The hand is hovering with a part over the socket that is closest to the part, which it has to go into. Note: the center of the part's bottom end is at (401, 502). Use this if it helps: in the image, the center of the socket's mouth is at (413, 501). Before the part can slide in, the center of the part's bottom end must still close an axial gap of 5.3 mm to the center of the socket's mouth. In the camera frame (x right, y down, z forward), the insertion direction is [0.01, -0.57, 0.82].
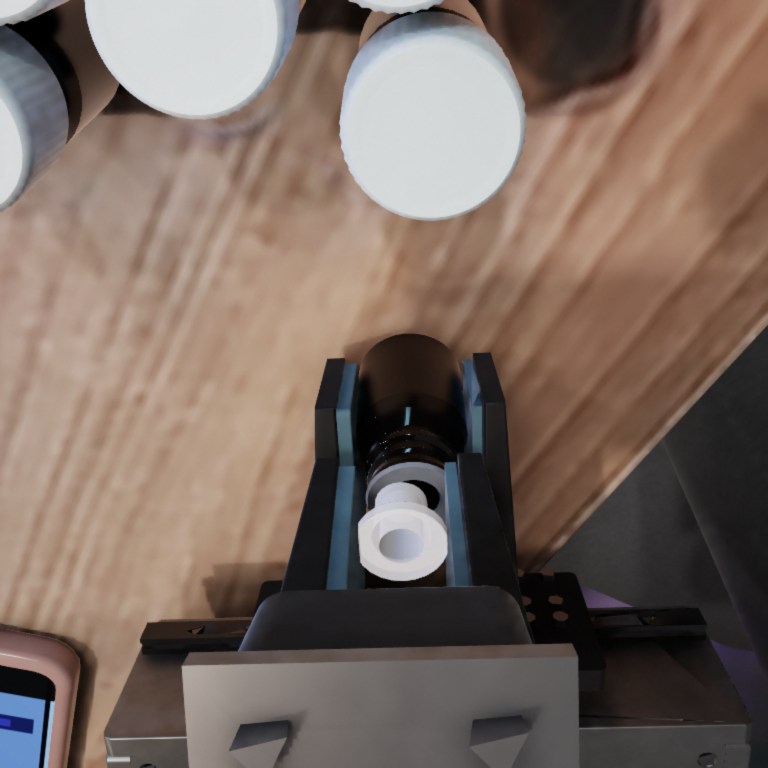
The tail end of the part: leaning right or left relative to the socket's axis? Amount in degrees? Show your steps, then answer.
Leading end at (401, 502)
10 mm back along its center line: (401, 537)
If it were straight, that would be at (401, 540)
The difference has a component of 0.1 px right
At about 5.5 px/mm, that's 0.1 / 5.5 = 0.0 mm
Its tail end leans asin(0.0 / 10) = 0° that way
Final answer: 0 deg
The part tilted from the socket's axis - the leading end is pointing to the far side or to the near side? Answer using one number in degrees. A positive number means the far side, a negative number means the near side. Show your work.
If it were straight, the part would be seen about 43° from end-on
It's seen about 39° from end-on
Its tail end leans 43 - 39 = 4° to the near side, so its leading end points to the far side
Final answer: +4
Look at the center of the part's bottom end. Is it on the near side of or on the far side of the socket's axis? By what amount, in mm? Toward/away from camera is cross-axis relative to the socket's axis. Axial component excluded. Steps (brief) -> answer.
Leading end at (401, 502), socket at (413, 501)
Gap along the axis ≈ 5.3 mm
Pushed straight in, it lands at (400, 484)
Its miss has a component of 17.6 px to the near side
Scale that way ≈ 3.72 px/mm
Offset = 17.6 / 3.72 = 4.7 mm
Final answer: Near side, 4.7 mm
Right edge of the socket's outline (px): (440, 501)
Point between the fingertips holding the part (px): (401, 523)
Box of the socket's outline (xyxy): [385, 481, 440, 520]
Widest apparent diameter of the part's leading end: 53 px
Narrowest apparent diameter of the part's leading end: 41 px
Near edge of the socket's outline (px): (412, 480)
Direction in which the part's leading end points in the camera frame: [0.01, -0.50, 0.86]
